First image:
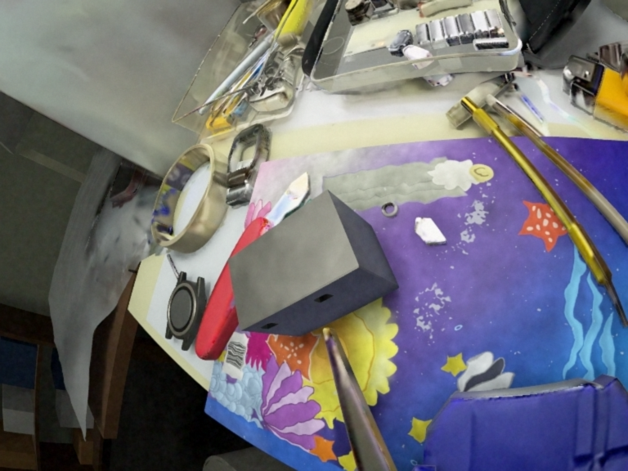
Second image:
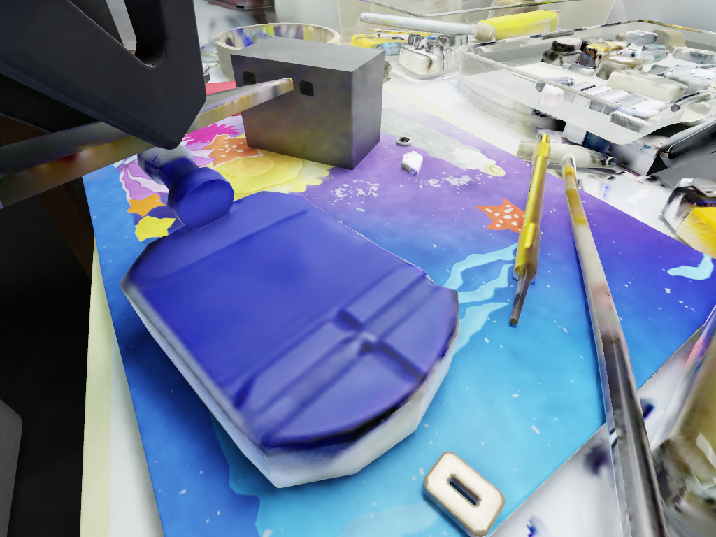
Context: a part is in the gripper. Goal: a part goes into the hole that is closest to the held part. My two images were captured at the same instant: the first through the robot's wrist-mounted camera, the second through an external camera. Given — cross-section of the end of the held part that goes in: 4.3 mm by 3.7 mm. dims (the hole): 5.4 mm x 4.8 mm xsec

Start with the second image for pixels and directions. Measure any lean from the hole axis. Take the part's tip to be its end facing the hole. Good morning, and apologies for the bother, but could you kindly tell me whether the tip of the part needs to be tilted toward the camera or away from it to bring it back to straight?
Toward
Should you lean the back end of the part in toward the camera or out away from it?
away
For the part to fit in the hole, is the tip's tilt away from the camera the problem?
Yes
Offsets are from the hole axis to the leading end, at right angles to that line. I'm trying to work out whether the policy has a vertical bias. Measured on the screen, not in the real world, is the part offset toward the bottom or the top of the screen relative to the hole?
Top
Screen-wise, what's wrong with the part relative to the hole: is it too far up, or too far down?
It's too far up on the screen.
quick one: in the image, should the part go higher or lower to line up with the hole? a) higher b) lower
b
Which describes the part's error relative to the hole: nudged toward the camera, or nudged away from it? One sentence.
It's nudged toward the camera.
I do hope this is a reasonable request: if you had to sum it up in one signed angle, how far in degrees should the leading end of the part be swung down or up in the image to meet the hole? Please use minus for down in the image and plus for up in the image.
+5°
